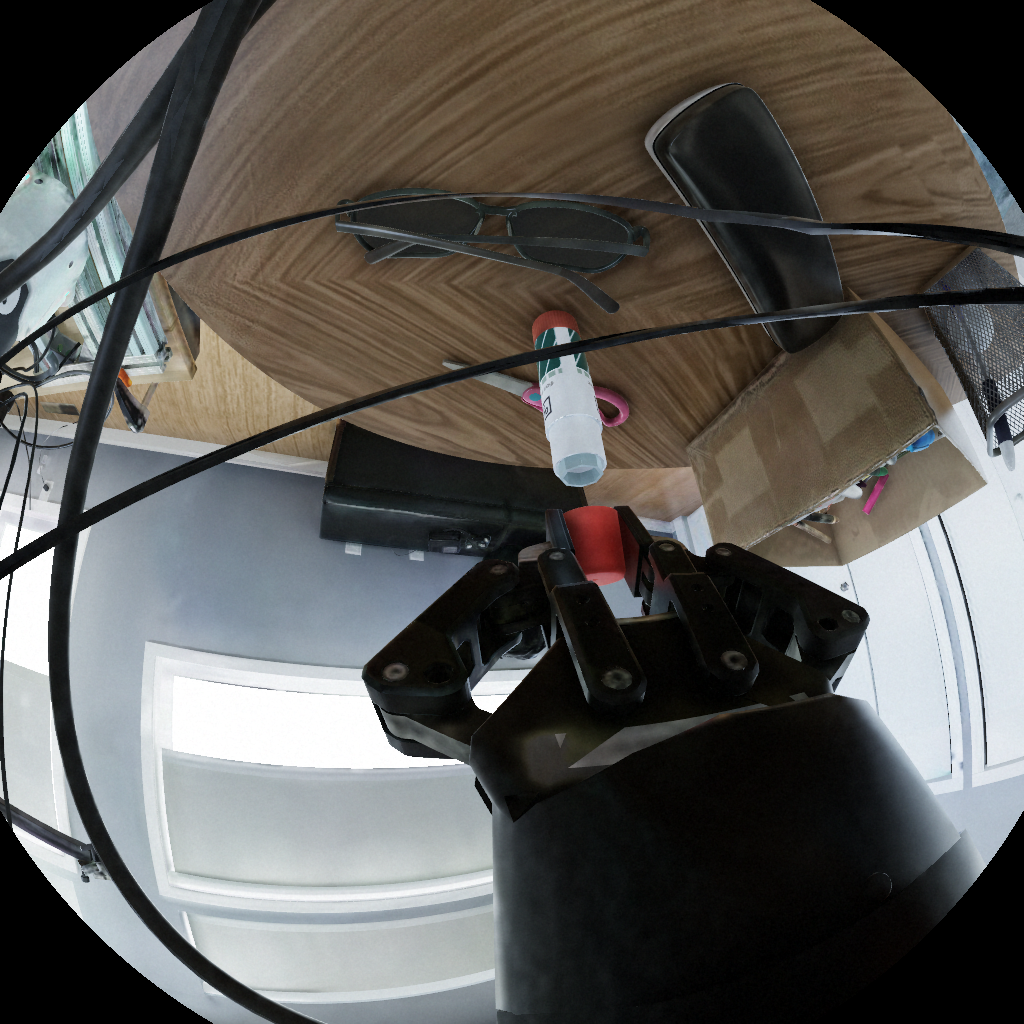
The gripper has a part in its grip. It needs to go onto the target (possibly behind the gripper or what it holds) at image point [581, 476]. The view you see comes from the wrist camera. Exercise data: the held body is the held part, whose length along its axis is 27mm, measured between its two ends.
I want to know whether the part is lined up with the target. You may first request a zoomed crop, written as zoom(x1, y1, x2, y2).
zoom(520, 460, 680, 620)
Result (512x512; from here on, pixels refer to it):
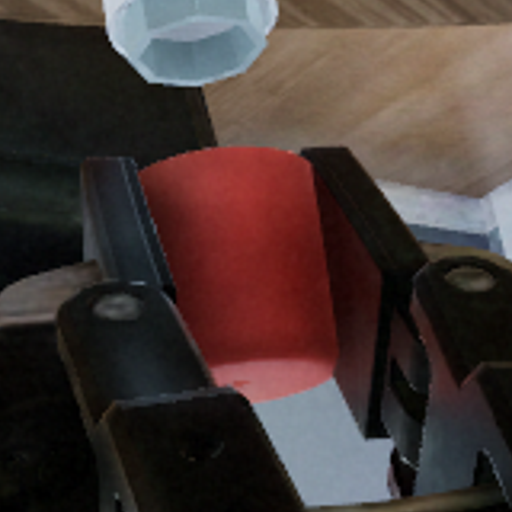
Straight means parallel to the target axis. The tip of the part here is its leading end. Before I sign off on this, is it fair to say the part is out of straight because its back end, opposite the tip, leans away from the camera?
Yes
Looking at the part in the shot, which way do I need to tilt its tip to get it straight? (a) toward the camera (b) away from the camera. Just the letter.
b
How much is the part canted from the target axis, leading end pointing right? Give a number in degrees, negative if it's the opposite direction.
0.3
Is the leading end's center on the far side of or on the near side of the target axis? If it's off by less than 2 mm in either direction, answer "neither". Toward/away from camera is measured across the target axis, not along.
far side
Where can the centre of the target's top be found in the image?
(197, 52)
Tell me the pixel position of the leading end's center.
(216, 188)
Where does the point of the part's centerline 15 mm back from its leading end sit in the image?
(230, 297)
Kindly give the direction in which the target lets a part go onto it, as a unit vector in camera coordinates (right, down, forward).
[-0.05, -0.90, 0.44]
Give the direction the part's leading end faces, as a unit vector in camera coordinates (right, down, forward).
[-0.05, -0.91, 0.41]
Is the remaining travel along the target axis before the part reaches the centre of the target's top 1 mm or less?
no
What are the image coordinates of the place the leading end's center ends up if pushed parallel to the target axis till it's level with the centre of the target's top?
(198, 66)
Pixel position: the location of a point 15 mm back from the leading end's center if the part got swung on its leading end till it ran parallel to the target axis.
(231, 295)
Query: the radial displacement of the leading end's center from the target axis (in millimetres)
3.9
